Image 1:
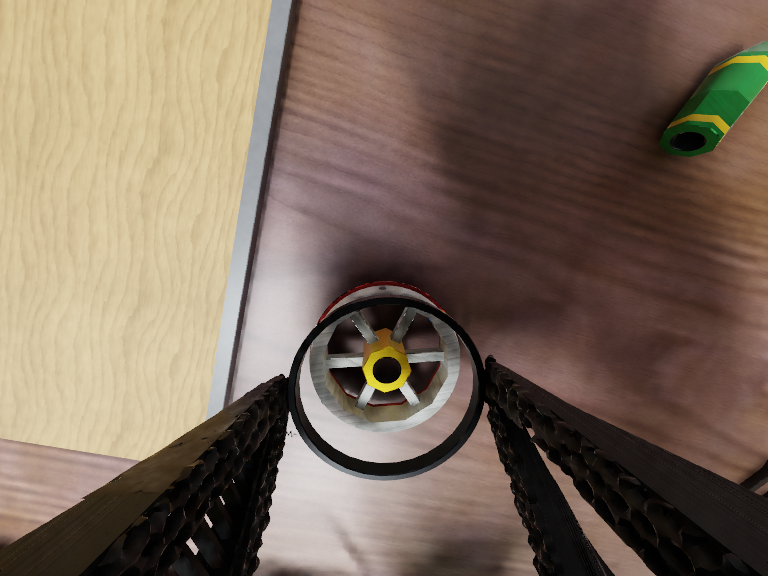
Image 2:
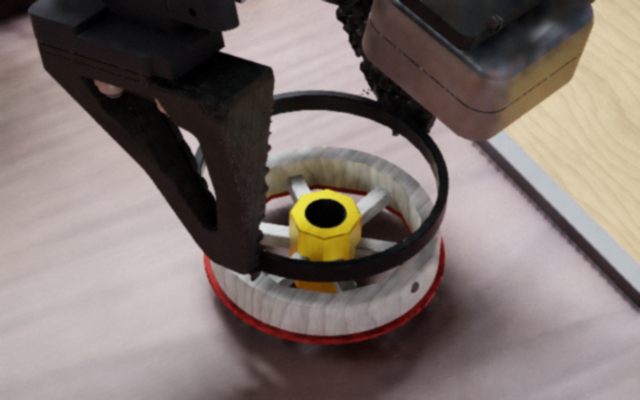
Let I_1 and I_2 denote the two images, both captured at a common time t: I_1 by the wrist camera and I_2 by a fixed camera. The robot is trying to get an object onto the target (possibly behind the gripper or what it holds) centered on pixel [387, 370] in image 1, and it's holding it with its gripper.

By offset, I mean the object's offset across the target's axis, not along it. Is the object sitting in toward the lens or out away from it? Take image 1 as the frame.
out
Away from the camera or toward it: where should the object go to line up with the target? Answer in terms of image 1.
Toward it
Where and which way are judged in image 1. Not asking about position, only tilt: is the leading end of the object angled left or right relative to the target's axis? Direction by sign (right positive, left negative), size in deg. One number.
1
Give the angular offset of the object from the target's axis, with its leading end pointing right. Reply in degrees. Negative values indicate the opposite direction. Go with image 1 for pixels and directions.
1
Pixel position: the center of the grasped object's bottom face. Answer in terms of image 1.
(387, 386)
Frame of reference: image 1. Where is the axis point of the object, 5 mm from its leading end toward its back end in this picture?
(388, 393)
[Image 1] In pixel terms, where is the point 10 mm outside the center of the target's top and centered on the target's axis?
(388, 383)
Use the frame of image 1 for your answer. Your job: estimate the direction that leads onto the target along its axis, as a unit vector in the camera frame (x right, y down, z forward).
[-0.05, -0.16, 0.99]
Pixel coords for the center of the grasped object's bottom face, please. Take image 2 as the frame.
(319, 190)
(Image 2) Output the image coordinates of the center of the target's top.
(324, 213)
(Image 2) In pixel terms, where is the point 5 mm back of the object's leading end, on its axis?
(320, 177)
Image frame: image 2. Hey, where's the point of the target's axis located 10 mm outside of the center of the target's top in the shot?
(325, 187)
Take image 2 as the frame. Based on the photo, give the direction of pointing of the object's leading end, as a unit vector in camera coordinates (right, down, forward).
[-0.04, 0.72, 0.70]
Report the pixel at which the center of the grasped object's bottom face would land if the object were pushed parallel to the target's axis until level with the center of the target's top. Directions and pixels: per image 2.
(319, 207)
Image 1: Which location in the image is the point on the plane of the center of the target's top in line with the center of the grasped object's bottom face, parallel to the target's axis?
(386, 376)
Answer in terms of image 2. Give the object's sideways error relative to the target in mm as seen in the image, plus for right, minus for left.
-2 mm
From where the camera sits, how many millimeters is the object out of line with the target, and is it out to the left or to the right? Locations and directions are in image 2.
2 mm, to the left
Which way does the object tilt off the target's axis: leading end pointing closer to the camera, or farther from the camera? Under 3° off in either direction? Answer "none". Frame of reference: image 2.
none
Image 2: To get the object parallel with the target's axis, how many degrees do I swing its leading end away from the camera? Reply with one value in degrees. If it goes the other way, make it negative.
0
